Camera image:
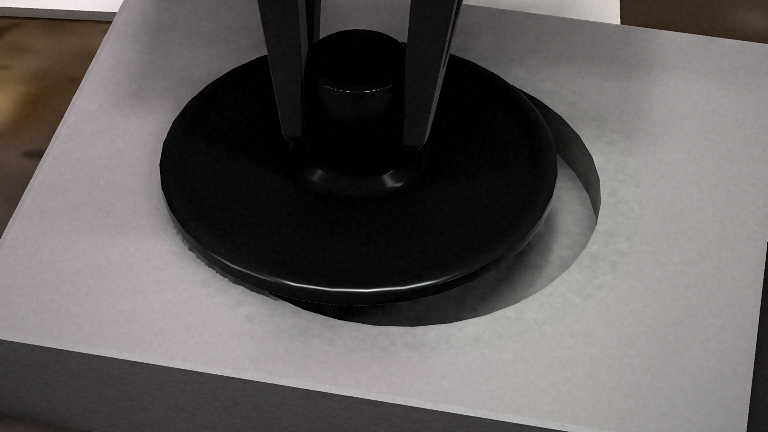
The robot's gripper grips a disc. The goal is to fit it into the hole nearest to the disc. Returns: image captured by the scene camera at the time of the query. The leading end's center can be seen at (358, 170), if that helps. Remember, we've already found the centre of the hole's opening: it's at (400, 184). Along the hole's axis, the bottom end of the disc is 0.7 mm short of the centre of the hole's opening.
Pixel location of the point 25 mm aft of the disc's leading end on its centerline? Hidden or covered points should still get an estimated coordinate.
(357, 66)
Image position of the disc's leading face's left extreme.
(160, 169)
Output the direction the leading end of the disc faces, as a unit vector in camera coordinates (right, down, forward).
[0.00, 0.75, 0.66]
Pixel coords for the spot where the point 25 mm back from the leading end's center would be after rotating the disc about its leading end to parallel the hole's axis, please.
(359, 67)
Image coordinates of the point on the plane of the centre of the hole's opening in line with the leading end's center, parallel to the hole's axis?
(358, 173)
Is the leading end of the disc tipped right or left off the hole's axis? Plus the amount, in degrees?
right, 0.5 degrees
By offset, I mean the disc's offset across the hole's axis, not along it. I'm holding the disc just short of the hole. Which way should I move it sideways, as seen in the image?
Right.
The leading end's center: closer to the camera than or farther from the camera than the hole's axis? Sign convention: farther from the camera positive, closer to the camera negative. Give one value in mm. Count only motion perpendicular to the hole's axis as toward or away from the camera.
3.2
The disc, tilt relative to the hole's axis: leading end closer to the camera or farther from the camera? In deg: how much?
closer, 0.6 degrees
